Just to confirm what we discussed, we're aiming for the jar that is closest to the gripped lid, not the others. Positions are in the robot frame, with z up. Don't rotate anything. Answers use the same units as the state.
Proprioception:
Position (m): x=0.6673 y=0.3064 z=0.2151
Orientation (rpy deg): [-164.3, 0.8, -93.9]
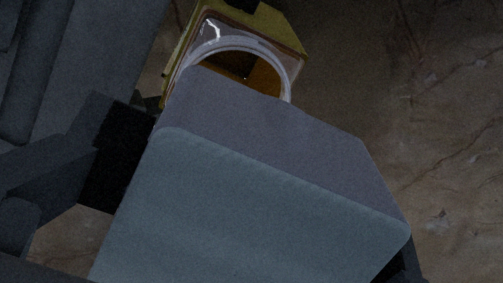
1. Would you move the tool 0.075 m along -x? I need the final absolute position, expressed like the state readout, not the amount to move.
x=0.5923 y=0.3064 z=0.2151
